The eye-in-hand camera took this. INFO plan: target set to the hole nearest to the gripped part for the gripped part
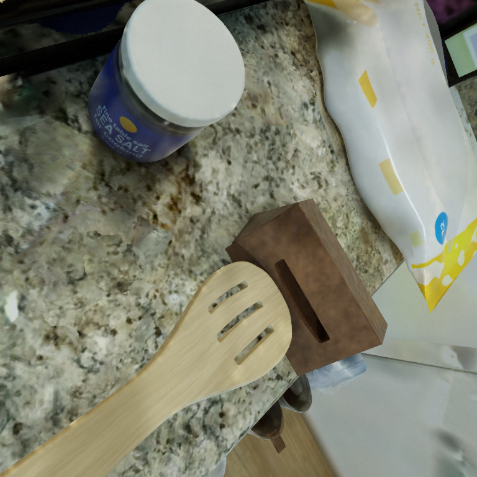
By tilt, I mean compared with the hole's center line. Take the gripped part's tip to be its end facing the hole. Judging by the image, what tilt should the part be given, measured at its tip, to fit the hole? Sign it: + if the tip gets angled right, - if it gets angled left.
-2°

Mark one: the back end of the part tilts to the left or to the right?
left

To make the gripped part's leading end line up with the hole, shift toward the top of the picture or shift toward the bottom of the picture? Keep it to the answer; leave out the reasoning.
Down

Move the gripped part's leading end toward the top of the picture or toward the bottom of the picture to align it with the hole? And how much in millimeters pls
Down, 4.5 mm

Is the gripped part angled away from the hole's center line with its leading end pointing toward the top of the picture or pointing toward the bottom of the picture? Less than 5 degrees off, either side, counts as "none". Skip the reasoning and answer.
none

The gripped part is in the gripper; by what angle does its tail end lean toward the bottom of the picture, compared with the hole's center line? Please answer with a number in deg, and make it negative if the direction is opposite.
+3

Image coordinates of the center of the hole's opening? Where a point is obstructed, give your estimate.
(299, 302)

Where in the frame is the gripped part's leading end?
(276, 292)

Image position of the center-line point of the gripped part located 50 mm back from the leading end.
(239, 324)

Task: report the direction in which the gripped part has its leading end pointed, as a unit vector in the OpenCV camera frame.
[0.46, -0.21, 0.86]

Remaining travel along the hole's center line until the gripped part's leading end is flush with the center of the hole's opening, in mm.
1.1 mm

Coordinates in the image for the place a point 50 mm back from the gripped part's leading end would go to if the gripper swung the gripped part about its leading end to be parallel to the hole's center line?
(242, 320)

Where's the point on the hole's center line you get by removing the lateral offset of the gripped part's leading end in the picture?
(299, 302)

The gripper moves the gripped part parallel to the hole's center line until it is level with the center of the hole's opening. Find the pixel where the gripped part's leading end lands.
(277, 291)
